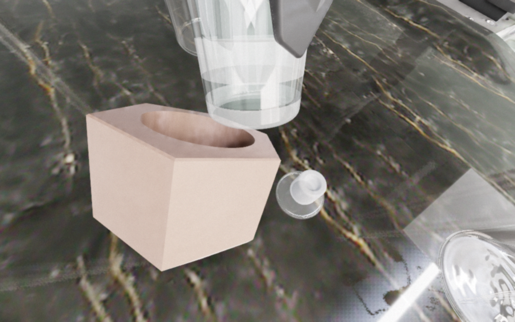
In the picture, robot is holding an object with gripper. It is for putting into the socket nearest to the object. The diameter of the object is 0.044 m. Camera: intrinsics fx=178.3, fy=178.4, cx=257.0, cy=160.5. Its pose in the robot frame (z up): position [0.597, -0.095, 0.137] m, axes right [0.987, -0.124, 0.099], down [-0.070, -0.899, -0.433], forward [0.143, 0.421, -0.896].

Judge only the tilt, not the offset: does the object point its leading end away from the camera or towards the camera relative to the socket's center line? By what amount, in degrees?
14° away
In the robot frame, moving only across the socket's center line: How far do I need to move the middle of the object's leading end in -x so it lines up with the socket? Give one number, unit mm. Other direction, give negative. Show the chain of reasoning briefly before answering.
Move right ≈ -20.6 mm, along [0.96, -0.23, -0.17]
Move away from the camera ≈ -14.4 mm, along [0.06, 0.75, -0.66]
x: -20.6 × 0.96 + -14.4 × 0.06 = -20.6 mm
So: 20.6
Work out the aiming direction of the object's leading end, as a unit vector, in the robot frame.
[0.04, -0.48, -0.88]
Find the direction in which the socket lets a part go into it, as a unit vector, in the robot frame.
[-0.28, -0.62, -0.73]
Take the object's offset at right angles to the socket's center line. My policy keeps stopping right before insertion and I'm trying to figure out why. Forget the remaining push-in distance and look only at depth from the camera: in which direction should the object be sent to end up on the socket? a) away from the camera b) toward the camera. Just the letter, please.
b
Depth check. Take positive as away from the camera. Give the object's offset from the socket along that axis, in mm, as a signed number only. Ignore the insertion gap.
+14.4
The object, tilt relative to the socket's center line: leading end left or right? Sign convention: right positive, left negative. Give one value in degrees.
18
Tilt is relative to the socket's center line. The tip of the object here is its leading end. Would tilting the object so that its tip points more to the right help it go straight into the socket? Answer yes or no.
no
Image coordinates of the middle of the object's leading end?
x=253, y=112
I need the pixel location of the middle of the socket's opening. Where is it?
x=203, y=126
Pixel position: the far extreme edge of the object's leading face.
x=250, y=99
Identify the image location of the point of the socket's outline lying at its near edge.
x=190, y=142
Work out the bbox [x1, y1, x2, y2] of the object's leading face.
[210, 99, 297, 131]
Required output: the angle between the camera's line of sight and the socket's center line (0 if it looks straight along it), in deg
76
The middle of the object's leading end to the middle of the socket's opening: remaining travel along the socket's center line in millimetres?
9.7 mm
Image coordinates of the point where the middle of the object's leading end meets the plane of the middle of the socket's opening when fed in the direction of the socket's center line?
x=248, y=130
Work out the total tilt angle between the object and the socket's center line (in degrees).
22
